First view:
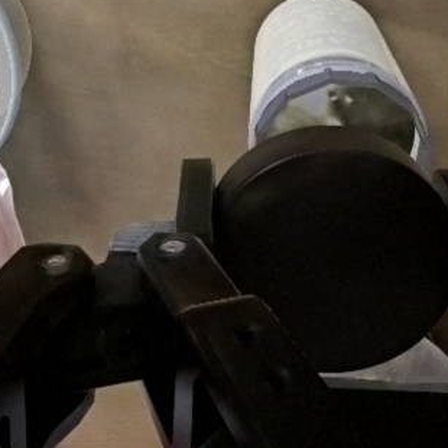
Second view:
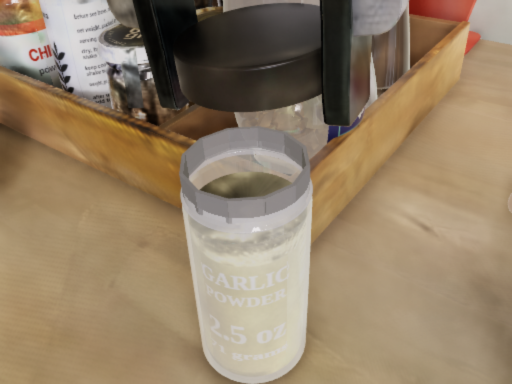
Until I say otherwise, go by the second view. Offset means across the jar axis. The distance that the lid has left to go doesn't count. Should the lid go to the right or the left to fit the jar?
It should go to the left.

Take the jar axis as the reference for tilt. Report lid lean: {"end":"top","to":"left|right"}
{"end":"top","to":"left"}
